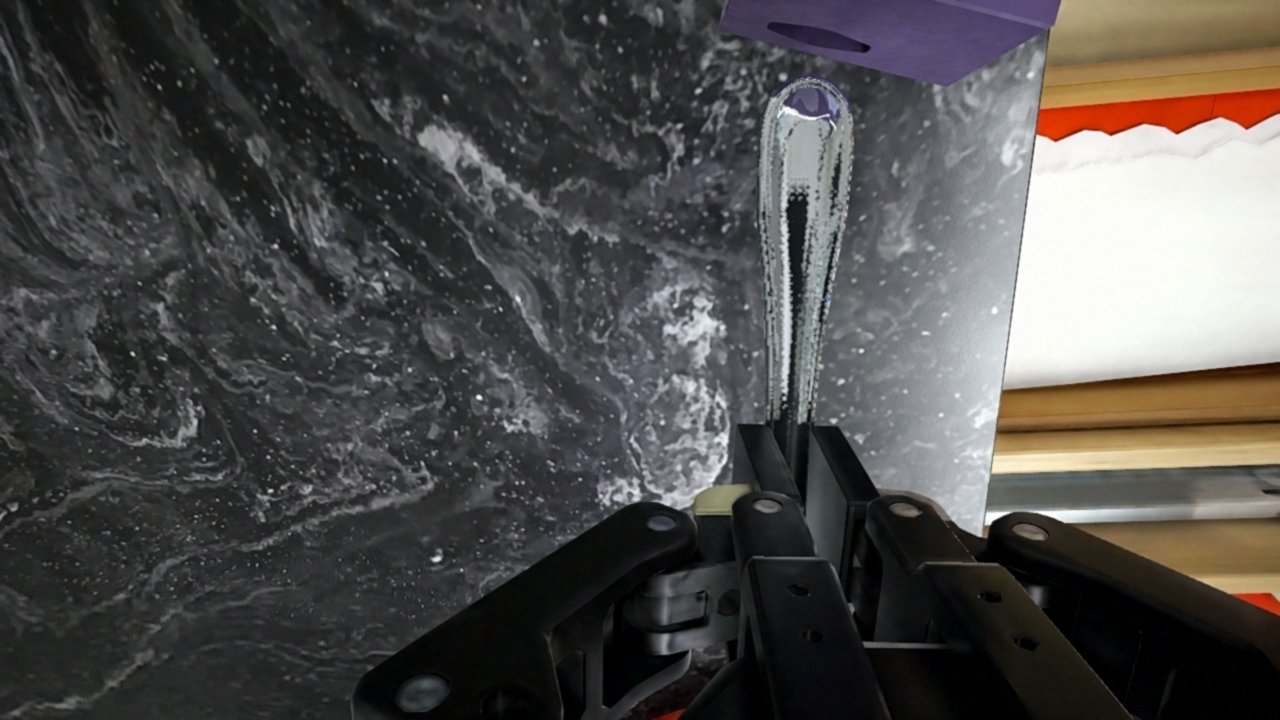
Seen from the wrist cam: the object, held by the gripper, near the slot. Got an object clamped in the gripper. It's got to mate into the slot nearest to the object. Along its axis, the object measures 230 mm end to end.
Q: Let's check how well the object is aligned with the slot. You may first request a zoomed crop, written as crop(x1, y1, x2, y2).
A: crop(560, 0, 1120, 560)
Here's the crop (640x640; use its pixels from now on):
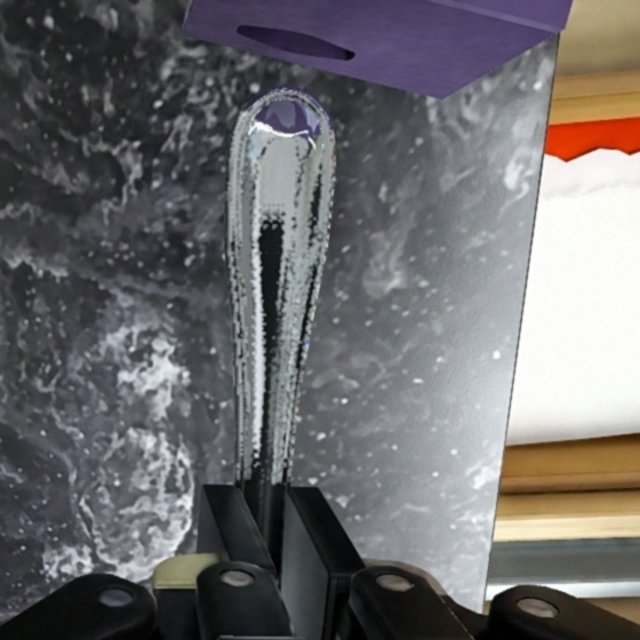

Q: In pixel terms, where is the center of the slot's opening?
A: (295, 43)

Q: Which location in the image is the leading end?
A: (284, 86)

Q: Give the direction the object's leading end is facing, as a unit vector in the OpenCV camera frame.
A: [0.02, -0.99, -0.13]

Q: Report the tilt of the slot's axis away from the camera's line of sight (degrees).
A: 71 deg

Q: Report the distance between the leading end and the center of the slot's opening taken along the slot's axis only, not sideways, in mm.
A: 8.4 mm

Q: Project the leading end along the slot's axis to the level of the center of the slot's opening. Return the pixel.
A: (296, 39)

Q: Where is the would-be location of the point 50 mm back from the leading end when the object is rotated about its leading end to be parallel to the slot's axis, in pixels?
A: (218, 351)

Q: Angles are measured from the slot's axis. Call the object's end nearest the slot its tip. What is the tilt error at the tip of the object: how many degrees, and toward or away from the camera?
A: 3° toward the camera

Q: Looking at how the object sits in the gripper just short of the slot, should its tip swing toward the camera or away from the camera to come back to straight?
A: Its tip should swing 3° away from the camera.

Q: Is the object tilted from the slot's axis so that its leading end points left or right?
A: left

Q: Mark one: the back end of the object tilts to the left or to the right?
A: right
